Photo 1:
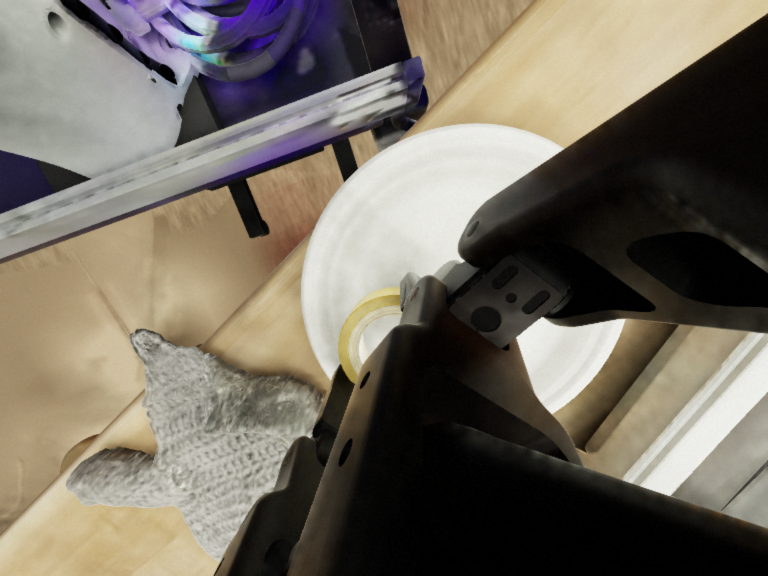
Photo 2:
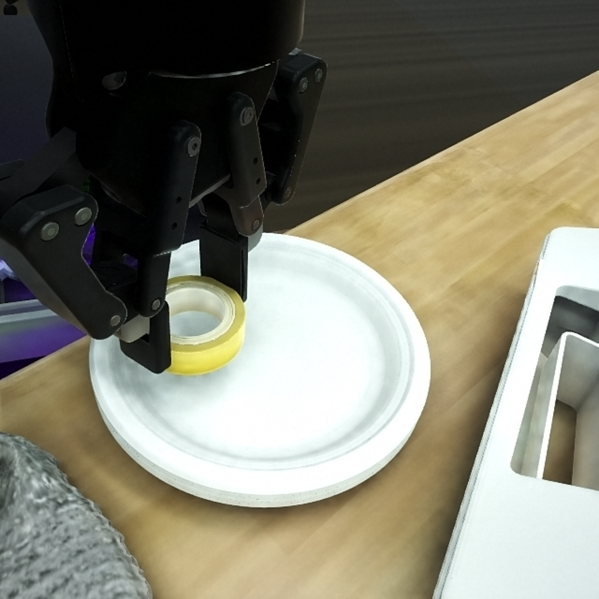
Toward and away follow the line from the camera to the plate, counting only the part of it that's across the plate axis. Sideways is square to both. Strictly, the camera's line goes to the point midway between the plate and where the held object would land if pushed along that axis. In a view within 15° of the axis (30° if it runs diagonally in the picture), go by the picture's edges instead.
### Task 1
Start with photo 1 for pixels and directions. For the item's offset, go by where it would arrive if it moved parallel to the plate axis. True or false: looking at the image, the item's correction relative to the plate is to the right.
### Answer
True
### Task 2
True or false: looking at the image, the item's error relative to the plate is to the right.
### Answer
False
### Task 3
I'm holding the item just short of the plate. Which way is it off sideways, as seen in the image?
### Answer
Left.
